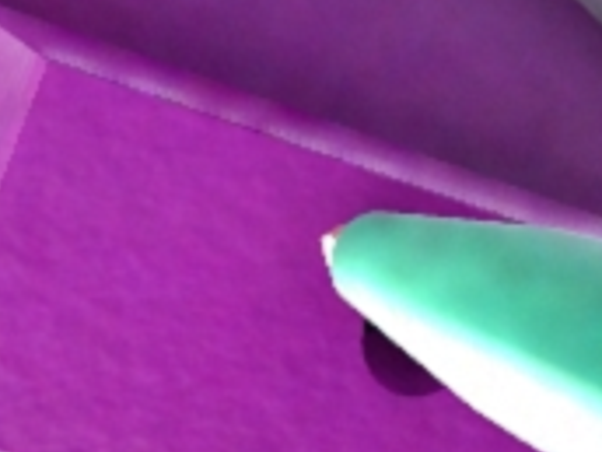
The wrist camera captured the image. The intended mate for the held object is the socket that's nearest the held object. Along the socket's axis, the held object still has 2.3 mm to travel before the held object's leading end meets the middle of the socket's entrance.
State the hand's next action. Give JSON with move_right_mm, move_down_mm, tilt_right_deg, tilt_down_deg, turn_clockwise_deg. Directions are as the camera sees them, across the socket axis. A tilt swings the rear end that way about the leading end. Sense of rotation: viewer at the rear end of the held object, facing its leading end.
{"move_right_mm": 9.8, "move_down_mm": 10.4, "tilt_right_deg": -4, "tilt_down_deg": 4, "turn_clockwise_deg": 0}

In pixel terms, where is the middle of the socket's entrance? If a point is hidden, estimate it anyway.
x=422, y=334

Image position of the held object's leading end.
x=327, y=240

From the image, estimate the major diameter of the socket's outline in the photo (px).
131

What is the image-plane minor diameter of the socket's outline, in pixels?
113

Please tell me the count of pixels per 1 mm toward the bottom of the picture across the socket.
10.8

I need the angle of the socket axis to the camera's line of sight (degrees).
29.1

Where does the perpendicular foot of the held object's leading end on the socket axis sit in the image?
x=432, y=341

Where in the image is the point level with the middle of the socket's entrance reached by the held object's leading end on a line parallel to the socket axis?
x=317, y=233

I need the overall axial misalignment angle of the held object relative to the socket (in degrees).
5.4

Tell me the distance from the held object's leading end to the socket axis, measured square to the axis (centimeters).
1.43
